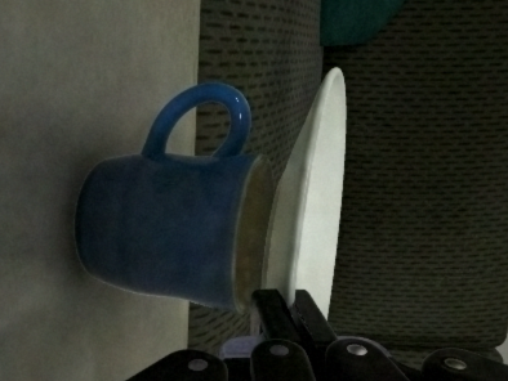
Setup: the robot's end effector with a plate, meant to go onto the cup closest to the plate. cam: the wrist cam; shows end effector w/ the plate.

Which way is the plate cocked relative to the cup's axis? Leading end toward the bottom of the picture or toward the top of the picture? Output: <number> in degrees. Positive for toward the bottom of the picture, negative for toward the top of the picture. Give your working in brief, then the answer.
Leading end at [280, 255]
10 mm back along its center line: [306, 258]
If it were straight, that would be at [306, 258]
The difference has a component of 0.2 px toward the top of the picture
At about 2.59 px/mm, that's 0.2 / 2.59 = 0.1 mm
Its back end leans asin(0.1 / 10) = 1° that way, so its leading end points toward the bottom of the picture
So: 1

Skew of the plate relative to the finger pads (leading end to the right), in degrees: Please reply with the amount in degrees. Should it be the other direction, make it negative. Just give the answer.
-69

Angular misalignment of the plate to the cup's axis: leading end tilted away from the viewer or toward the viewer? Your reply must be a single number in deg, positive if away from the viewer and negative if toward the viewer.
0

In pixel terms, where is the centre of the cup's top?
[256, 235]

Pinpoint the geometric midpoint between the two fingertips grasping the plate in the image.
[277, 319]

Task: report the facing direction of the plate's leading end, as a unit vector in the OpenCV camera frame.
[-0.92, -0.11, 0.37]

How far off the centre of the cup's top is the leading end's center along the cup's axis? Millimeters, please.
9.0 mm

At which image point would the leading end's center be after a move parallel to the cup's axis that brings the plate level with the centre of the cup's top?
[257, 253]
